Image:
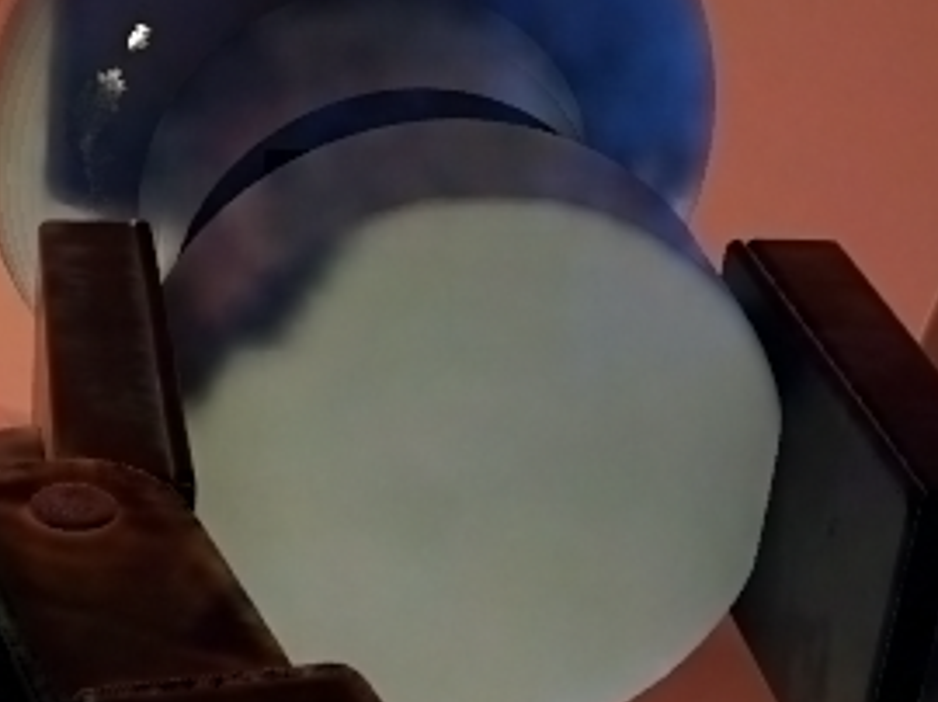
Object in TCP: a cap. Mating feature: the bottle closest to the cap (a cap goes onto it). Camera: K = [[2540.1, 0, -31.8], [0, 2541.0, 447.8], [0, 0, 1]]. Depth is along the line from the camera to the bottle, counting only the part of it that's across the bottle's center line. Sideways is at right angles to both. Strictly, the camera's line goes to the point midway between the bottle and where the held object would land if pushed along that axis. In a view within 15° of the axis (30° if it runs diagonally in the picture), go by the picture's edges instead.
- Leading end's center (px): (428, 404)
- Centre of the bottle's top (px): (397, 296)
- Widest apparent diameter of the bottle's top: 462 px
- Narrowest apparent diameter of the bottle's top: 388 px
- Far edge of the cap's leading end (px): (510, 642)
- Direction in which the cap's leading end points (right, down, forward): [-0.01, -0.47, 0.88]
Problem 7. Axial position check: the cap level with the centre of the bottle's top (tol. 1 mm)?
No
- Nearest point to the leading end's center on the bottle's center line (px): (426, 378)
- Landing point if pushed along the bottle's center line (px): (399, 321)
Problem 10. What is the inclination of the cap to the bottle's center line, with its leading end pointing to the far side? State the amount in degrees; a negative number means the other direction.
4.3
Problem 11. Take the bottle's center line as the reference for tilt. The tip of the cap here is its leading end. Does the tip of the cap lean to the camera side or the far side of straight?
It leans to the far side, by 4.3°.
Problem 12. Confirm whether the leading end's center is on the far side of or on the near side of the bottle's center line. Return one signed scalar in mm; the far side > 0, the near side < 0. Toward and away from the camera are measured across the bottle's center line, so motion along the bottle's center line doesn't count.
2
